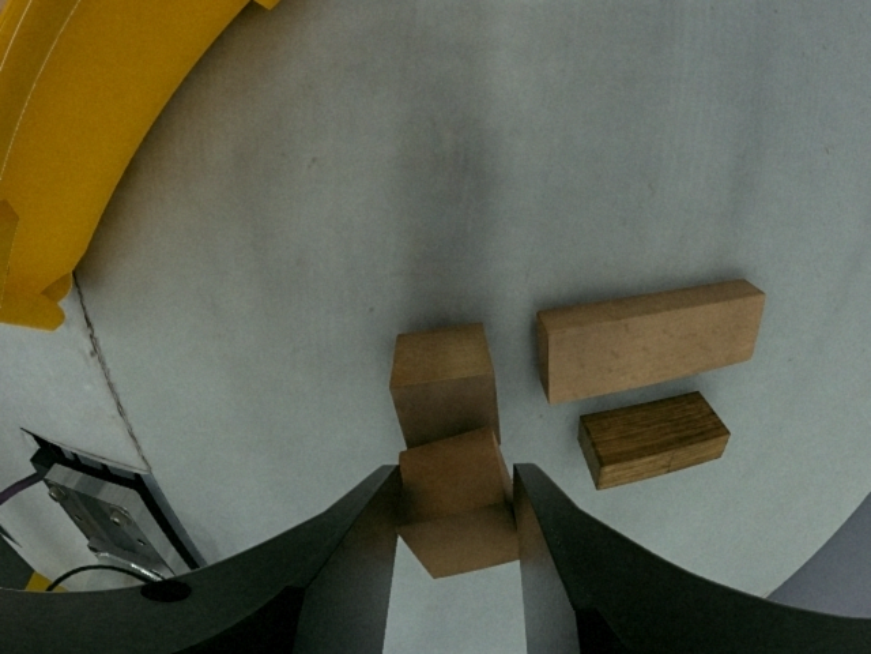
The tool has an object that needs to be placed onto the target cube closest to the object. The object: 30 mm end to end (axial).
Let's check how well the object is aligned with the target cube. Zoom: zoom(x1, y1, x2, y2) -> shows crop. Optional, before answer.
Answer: zoom(290, 300, 560, 570)
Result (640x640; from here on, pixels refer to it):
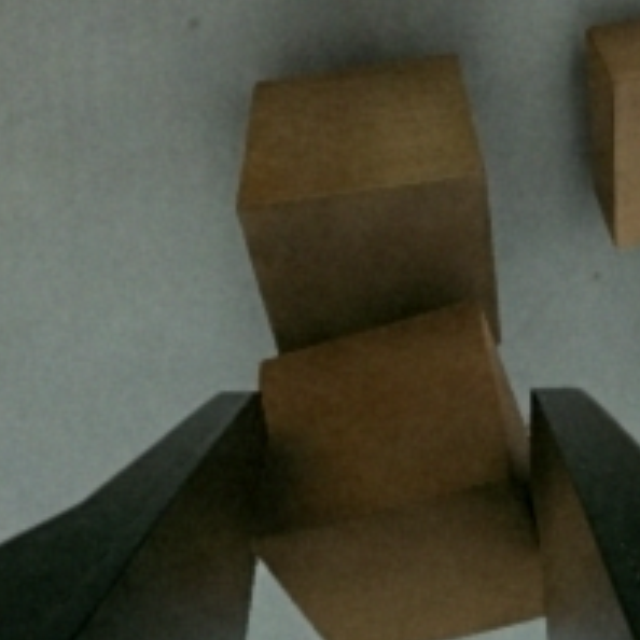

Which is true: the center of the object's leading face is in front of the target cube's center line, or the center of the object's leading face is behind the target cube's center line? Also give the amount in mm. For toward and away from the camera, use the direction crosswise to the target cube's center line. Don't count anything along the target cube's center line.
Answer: Behind, 20 mm

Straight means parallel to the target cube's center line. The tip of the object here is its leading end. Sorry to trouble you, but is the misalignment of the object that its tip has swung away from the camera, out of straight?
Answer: Yes

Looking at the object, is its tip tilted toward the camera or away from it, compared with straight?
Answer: away

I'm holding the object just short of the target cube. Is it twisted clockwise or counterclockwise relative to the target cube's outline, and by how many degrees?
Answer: Counterclockwise, 11.1 degrees.

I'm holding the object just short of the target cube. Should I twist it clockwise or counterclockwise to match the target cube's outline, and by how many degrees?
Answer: Clockwise, 11.1 degrees.

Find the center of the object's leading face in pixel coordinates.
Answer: (401, 404)

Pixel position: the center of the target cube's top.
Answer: (376, 284)

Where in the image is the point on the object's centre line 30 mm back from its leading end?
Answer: (417, 583)

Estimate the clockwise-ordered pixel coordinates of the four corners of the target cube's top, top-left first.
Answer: (231, 205), (488, 171), (503, 349), (282, 377)

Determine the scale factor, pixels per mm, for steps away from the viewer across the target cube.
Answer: 5.9

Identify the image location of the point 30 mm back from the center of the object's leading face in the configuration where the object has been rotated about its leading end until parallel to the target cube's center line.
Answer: (414, 593)

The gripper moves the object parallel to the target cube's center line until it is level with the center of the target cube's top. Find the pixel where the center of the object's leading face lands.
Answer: (400, 387)
